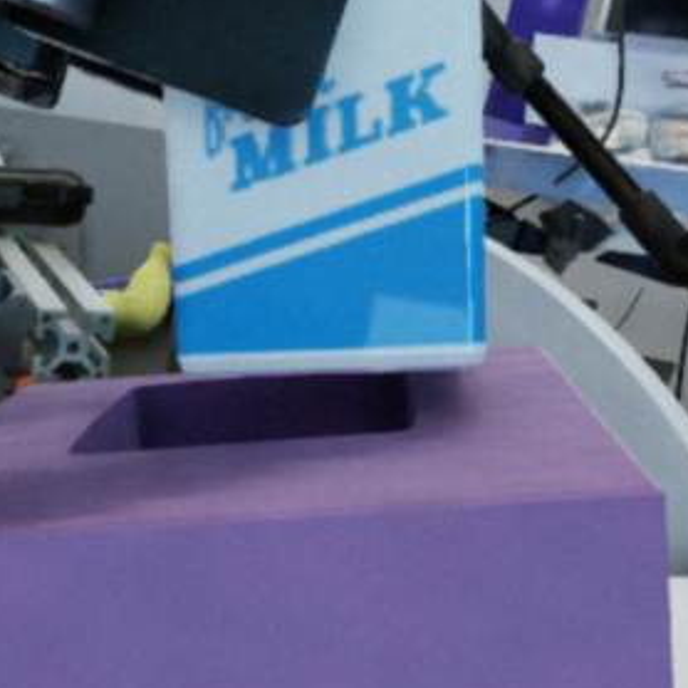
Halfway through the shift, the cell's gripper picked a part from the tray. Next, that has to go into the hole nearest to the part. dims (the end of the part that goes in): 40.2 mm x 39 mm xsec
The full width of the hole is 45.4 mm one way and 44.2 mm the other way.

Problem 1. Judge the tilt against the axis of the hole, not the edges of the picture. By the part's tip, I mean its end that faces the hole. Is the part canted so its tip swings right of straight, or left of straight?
Left
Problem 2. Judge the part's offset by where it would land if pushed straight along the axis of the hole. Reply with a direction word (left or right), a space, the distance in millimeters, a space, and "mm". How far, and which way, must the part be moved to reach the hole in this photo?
left 12.2 mm
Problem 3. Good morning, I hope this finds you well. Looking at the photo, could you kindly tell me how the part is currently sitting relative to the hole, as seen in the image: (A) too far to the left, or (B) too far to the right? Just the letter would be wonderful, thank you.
B
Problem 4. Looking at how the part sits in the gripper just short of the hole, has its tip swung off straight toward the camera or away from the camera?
Its tip has swung 3° toward the camera.
